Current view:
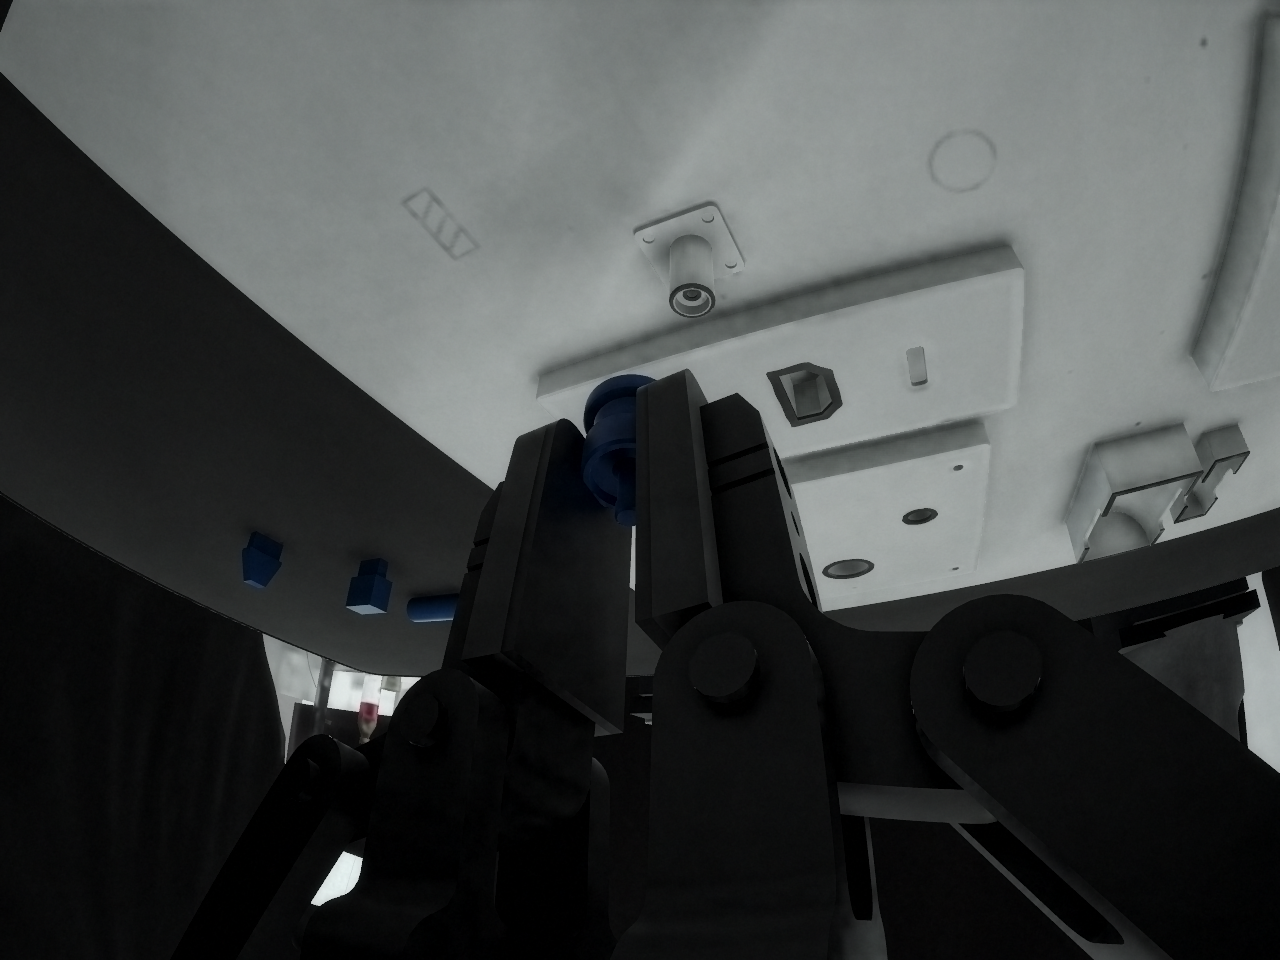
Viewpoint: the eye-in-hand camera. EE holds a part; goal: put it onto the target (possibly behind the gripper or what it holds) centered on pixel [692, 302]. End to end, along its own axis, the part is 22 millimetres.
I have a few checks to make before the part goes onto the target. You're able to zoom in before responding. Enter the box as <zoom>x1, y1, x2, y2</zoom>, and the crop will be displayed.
<zoom>520, 190, 920, 590</zoom>
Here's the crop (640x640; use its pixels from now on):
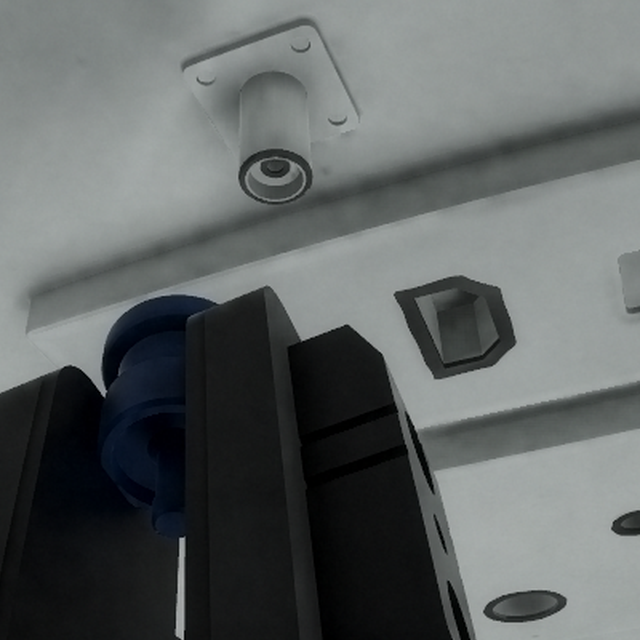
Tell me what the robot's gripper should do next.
Tilt the part's back end 17 degrees further from the camera, pivoting on its leading end. Shift the part 9.5 mm to the right and 0.8 mm further from the camera. Then guide it straight on.
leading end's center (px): x=180, y=355
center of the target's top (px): x=275, y=180
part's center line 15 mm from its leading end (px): x=174, y=462
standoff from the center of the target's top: 25.8 mm
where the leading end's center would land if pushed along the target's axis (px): x=191, y=172
